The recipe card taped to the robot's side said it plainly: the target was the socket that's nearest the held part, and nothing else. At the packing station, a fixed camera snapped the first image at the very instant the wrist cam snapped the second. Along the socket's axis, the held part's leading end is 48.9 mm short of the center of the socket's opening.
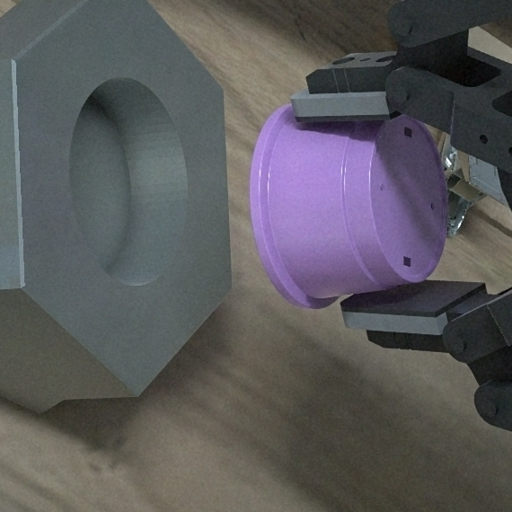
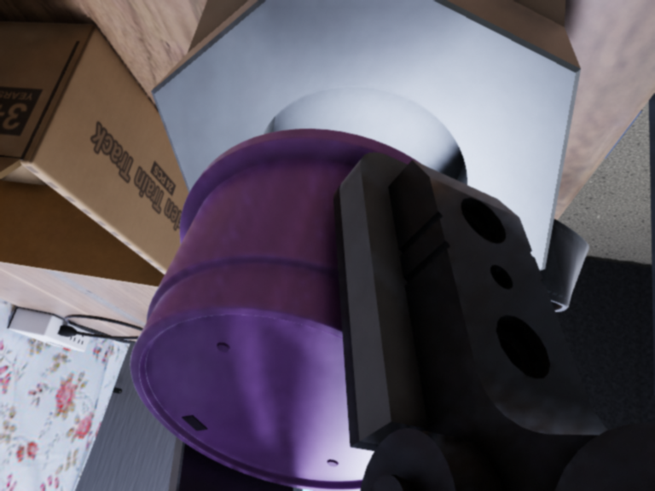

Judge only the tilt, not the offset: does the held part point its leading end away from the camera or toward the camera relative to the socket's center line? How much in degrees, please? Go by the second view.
Away, 0.3 deg
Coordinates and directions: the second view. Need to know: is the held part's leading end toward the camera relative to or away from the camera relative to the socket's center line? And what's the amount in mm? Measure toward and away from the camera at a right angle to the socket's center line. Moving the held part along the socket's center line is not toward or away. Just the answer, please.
Toward, 16.3 mm
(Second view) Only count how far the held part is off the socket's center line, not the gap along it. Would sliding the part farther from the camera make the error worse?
No
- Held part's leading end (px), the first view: (301, 206)
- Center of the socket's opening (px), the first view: (130, 181)
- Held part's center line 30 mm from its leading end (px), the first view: (397, 197)
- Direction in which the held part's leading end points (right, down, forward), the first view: [-0.84, 0.07, 0.53]
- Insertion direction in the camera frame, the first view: [-0.83, 0.06, 0.55]
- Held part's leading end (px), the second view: (327, 261)
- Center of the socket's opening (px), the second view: (357, 185)
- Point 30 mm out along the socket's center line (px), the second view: (340, 257)
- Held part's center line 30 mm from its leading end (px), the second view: (288, 392)
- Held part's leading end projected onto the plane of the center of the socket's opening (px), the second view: (362, 134)
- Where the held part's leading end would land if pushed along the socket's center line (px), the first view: (156, 219)
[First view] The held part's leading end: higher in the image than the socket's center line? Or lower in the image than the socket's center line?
Lower
